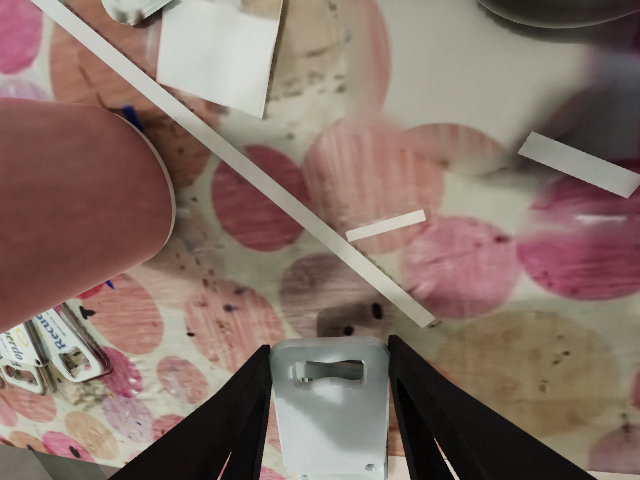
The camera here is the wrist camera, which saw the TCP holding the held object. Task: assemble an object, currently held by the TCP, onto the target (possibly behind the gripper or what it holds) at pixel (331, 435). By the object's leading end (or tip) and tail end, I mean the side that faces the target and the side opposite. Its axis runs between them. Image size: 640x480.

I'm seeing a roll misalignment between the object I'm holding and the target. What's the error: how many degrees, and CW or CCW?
2° CW

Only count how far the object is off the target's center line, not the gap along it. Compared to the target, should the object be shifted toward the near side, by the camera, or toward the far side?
Toward the far side, 29.8 mm.

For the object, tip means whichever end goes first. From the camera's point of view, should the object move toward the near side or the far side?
Toward the far side.

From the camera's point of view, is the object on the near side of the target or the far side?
The near side.

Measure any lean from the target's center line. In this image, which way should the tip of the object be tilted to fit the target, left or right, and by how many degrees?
Right, 14 degrees

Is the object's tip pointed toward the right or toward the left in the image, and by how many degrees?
Toward the left, 14°

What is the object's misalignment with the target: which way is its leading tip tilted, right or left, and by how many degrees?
Left, 14 degrees
